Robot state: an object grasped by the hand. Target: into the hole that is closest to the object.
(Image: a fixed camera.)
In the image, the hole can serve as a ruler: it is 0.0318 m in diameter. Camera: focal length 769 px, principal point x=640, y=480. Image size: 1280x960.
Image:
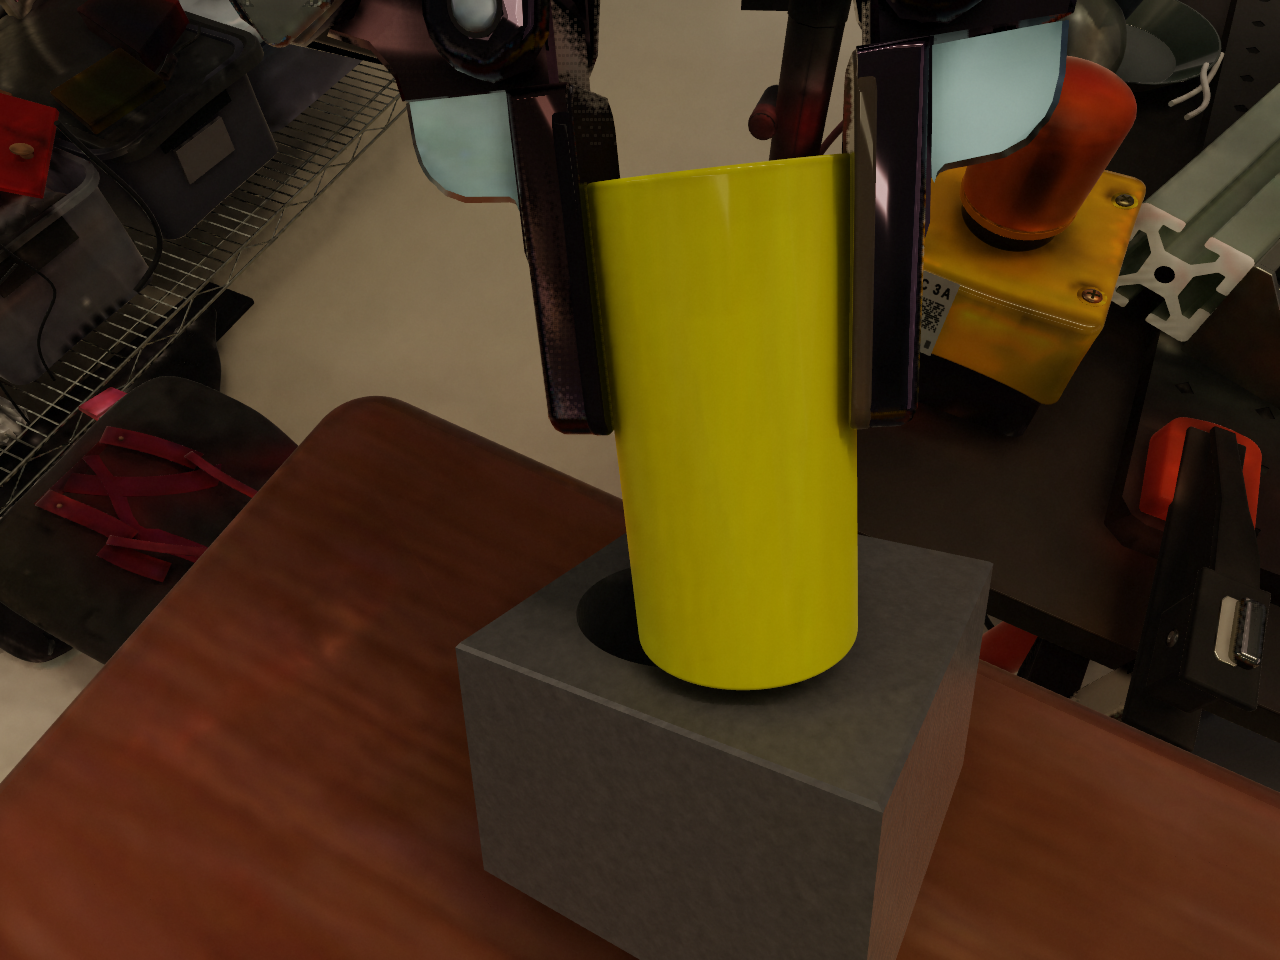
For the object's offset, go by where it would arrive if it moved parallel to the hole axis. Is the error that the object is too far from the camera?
No
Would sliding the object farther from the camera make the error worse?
No
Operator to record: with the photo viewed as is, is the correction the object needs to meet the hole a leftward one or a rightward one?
Leftward
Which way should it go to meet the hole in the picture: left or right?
Left
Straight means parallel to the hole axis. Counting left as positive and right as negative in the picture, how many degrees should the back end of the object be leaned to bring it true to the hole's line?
-5°
